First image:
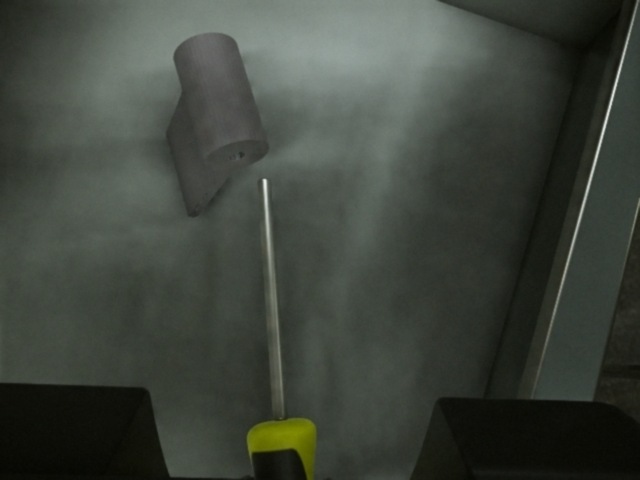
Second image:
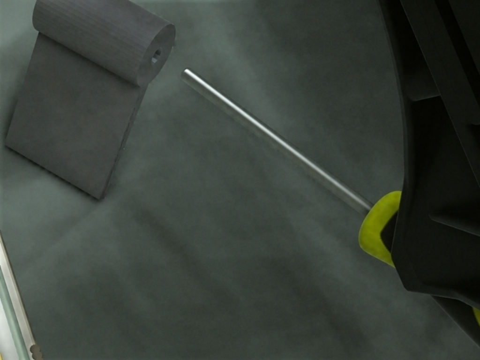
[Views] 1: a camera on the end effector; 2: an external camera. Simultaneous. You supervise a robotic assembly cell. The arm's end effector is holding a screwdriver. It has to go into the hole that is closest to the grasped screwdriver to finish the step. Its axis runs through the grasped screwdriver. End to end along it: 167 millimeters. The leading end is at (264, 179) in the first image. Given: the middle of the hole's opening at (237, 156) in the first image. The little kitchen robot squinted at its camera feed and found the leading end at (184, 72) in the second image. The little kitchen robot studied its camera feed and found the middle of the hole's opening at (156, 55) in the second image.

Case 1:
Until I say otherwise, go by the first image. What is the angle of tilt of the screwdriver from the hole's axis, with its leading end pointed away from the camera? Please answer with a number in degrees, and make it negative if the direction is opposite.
4

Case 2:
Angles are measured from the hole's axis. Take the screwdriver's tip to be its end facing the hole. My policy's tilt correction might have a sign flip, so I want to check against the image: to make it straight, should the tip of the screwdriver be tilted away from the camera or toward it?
The tip should be tilted toward the camera.

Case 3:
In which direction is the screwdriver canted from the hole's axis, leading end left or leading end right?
Right

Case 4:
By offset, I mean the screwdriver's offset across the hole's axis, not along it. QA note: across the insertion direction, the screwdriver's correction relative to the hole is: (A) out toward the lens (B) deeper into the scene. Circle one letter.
A

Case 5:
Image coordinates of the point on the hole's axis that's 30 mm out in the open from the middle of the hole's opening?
(262, 241)

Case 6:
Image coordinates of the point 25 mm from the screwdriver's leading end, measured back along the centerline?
(269, 249)

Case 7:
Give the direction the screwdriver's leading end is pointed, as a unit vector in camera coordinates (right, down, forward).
[-0.10, -0.96, 0.28]

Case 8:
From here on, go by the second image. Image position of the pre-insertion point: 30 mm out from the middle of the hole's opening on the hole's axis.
(238, 100)

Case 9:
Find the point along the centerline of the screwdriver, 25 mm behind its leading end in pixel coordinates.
(241, 115)

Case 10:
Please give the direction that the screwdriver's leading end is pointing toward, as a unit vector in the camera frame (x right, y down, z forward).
[-0.74, -0.56, 0.37]

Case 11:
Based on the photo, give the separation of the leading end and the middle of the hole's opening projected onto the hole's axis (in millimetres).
7.1

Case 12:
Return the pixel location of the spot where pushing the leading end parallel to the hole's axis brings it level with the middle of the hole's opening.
(165, 62)

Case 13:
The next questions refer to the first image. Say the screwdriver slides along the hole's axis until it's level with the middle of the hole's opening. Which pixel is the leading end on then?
(258, 160)

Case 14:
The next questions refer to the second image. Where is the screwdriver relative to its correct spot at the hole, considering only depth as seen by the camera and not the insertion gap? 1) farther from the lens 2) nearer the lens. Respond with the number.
1

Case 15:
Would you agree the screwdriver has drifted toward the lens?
No
